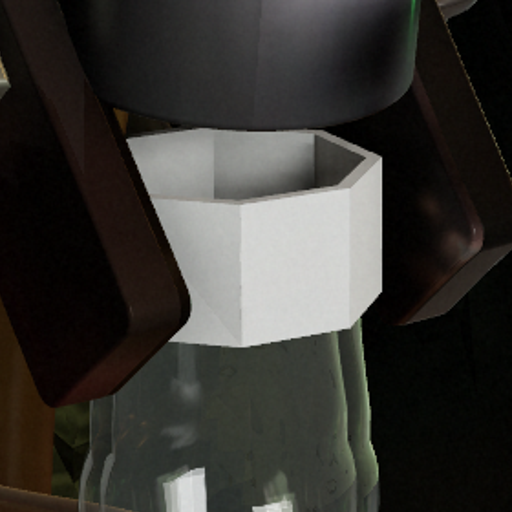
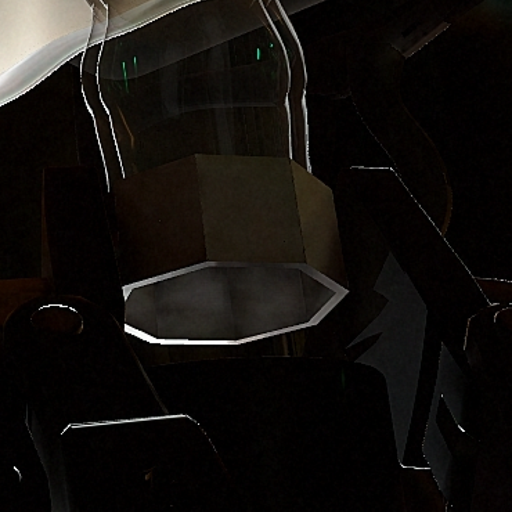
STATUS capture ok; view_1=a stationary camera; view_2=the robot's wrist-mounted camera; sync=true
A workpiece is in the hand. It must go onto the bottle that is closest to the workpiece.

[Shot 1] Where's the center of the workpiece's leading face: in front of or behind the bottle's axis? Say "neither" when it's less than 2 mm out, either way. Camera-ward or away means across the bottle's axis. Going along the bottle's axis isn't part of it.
neither
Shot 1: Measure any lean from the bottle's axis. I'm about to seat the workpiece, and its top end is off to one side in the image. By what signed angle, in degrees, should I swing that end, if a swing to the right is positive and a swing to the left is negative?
-4°
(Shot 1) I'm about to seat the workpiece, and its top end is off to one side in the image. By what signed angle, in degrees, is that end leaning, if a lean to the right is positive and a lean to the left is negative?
4°
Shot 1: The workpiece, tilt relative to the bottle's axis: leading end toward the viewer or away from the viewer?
away
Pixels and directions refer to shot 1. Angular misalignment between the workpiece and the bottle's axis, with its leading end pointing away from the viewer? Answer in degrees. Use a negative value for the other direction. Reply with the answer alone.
6
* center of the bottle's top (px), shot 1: (225, 161)
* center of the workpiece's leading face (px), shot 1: (231, 67)
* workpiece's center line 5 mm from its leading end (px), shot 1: (234, 17)
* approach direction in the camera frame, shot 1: [0.00, 0.95, 0.32]
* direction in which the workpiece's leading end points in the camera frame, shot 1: [-0.07, 0.90, 0.42]
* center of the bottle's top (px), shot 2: (224, 306)
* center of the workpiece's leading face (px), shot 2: (235, 381)
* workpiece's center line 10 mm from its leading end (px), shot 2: (242, 467)
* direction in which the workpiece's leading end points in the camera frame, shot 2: [-0.02, -0.93, 0.37]
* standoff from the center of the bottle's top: 9 mm
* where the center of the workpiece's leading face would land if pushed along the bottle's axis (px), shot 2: (226, 307)
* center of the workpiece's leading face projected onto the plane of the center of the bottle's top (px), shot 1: (232, 162)
